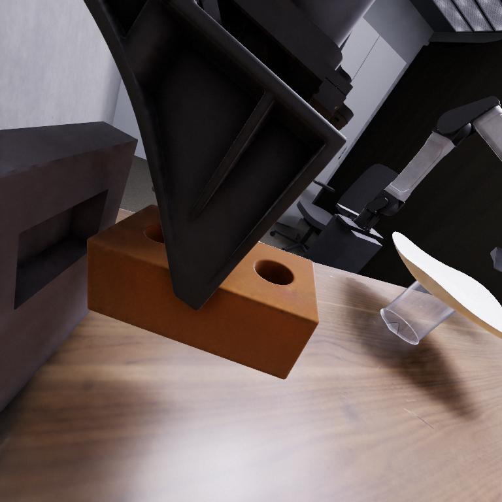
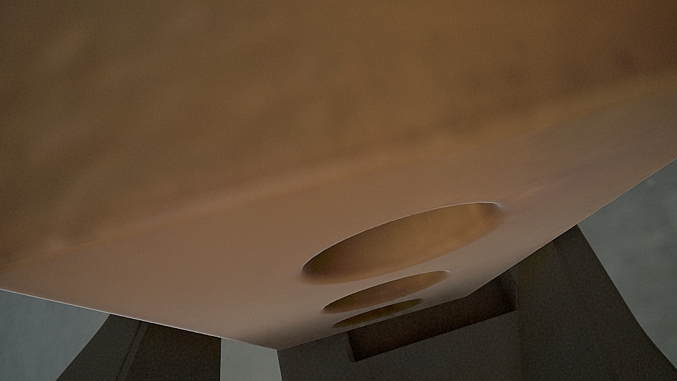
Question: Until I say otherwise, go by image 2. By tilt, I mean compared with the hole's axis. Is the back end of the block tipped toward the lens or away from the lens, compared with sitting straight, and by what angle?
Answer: Toward the lens, 11°

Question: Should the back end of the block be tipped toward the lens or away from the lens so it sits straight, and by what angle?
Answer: Away from the lens, 11°

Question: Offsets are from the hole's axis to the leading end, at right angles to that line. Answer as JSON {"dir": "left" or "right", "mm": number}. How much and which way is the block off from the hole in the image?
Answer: {"dir": "left", "mm": 15.7}

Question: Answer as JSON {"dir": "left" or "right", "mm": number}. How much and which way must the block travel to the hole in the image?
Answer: {"dir": "right", "mm": 15.7}

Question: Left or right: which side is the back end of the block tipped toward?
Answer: Right
